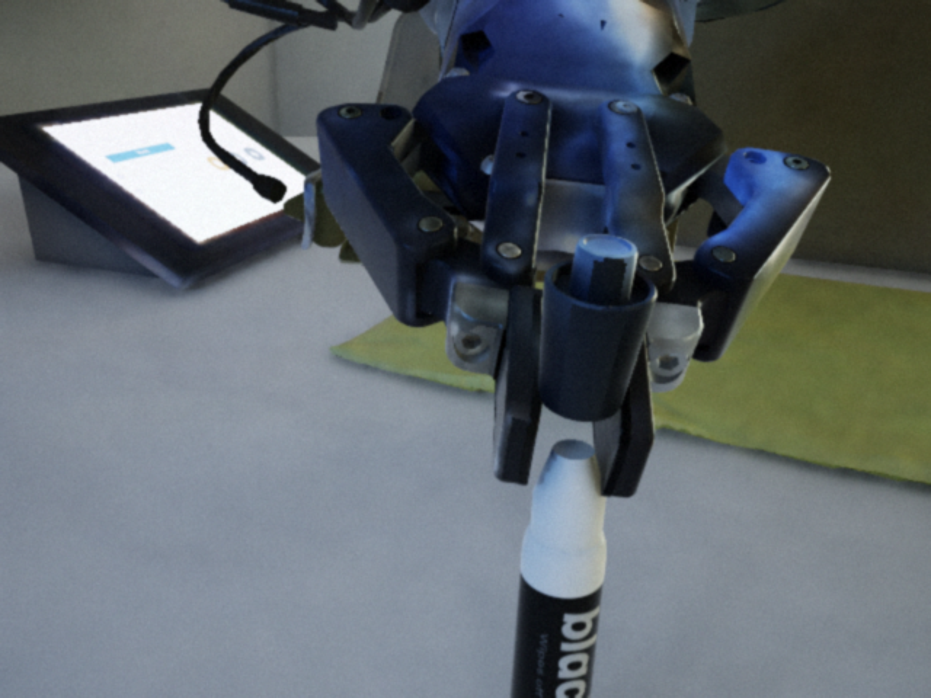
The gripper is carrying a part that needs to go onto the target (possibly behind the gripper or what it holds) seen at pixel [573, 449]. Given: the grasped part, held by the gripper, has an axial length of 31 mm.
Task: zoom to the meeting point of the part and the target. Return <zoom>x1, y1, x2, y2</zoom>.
<zoom>400, 180, 730, 510</zoom>
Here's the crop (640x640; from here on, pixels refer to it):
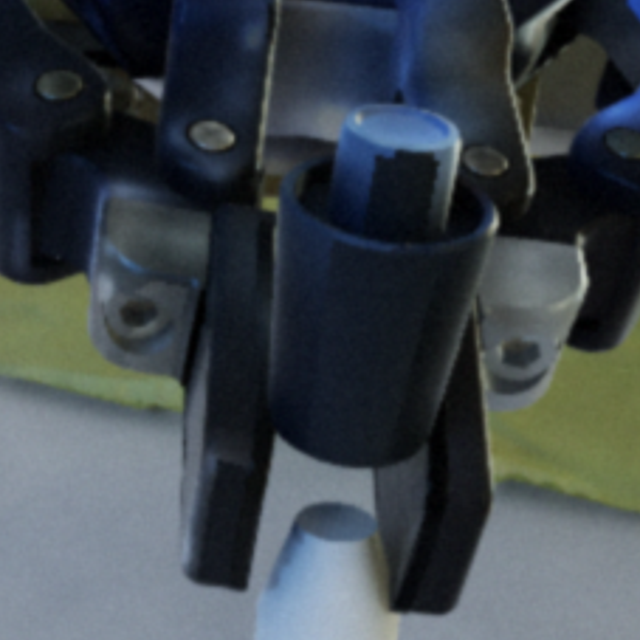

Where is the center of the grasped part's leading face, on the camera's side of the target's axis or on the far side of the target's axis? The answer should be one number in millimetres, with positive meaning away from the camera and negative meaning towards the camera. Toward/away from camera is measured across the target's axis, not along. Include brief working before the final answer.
Leading end at (347, 422), target at (336, 521)
Gap along the axis ≈ 12.5 mm
Pushed straight on, it lands at (336, 536)
Its miss has a component of 15.0 px towards the camera
Scale that way ≈ 5.0 px/mm
Offset = 15.0 / 5.0 = 3.0 mm
=> -3.0

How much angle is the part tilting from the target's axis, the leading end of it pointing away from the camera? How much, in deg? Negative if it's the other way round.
8

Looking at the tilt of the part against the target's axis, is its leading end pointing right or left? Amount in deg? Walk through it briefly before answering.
Leading end at (347, 422)
30 mm back along its center line: (401, 131)
If it were straight, that would be at (376, 113)
The difference has a component of 25.7 px right
At about 11.76 px/mm, that's 25.7 / 11.76 = 2.2 mm
Its top leans asin(2.2 / 30) = 4° that way, so its leading end points left
=> left, 4 degrees

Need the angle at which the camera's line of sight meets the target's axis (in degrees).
61 degrees

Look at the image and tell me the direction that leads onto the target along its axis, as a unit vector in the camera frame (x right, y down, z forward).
[-0.03, 0.92, 0.38]

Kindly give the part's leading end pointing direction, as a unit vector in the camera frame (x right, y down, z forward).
[-0.08, 0.85, 0.51]
